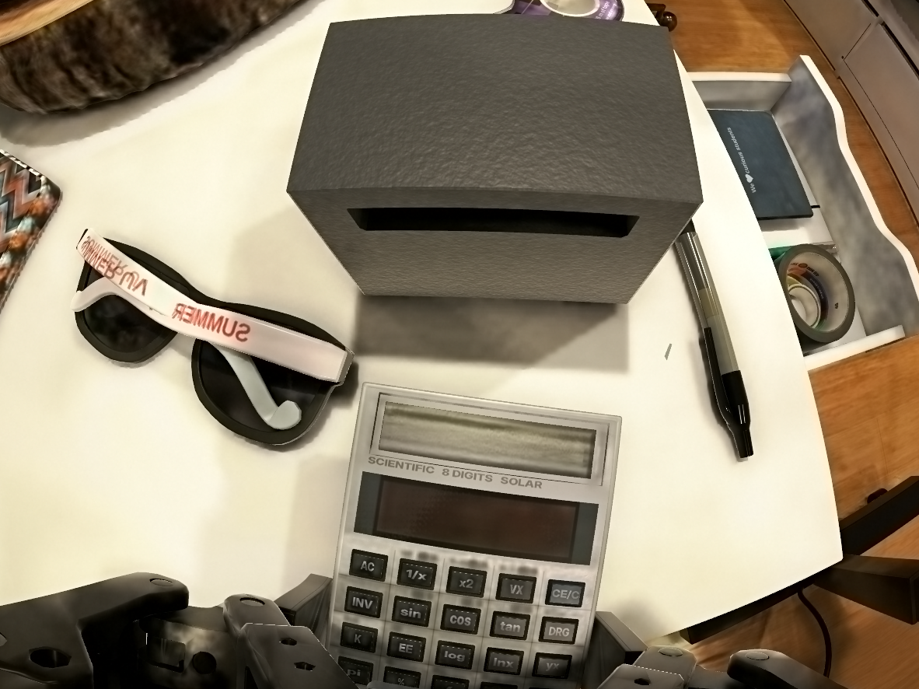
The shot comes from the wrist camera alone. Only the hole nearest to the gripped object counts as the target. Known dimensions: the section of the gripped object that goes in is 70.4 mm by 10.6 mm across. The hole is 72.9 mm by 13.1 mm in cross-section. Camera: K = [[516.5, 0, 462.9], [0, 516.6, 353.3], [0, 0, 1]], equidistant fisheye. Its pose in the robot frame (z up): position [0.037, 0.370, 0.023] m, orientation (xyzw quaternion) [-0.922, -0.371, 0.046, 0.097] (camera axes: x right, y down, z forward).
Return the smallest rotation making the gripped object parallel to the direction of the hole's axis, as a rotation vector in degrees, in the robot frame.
[0, 0, 5]

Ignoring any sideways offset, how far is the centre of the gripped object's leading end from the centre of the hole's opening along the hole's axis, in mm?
42.9 mm

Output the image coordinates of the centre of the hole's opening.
[492, 220]

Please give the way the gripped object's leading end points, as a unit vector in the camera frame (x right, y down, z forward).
[0.14, -0.97, 0.22]

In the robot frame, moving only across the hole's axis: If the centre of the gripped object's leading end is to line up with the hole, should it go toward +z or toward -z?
+z

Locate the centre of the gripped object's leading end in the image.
[492, 401]

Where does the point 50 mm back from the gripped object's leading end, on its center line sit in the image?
[465, 583]

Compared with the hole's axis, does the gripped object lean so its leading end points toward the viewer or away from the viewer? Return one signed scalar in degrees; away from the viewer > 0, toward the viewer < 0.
1

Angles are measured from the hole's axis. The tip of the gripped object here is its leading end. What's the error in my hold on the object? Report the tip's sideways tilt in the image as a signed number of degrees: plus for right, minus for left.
5°

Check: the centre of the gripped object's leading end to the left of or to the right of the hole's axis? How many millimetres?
Right, 1.8 mm

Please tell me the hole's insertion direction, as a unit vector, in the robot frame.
[-0.65, 0.76, 0.00]

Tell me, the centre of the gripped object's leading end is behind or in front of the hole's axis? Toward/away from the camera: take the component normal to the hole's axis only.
Behind

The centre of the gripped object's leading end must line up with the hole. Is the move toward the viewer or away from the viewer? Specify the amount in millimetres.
Toward, 22.0 mm

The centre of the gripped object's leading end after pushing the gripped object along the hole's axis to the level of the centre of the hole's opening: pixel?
[498, 254]

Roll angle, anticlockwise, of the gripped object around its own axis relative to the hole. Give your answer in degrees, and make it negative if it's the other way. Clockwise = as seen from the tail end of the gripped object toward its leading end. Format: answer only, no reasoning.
-2

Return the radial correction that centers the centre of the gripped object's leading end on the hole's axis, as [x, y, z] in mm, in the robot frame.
[-1.9, -1.6, 21.9]
